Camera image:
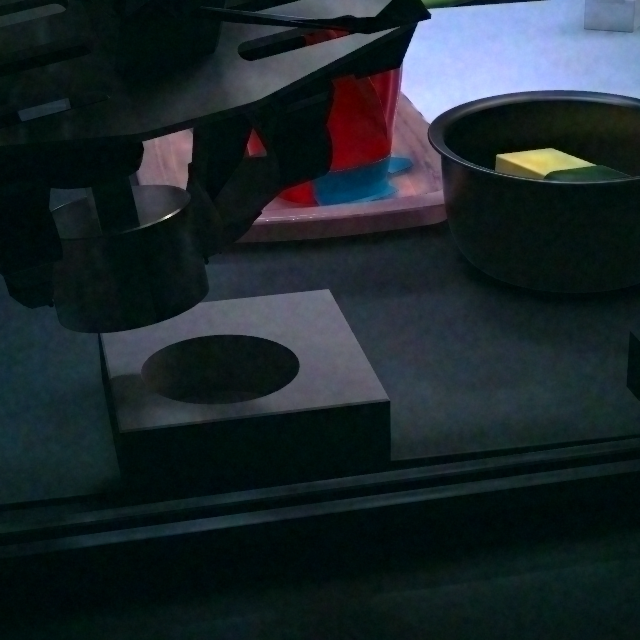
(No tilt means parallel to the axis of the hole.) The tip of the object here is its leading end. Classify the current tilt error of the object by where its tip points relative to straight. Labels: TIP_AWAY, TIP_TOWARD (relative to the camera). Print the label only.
TIP_TOWARD
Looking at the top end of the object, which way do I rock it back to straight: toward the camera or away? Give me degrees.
Toward the camera, 3°
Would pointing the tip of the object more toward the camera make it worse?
Yes
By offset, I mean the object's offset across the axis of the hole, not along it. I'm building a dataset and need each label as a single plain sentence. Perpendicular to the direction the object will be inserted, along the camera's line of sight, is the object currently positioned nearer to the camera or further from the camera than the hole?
It is positioned nearer to the camera.
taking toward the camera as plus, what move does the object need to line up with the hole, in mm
-4 mm
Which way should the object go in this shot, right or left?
It should go right.
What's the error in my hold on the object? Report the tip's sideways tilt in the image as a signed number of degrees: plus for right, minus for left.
8°
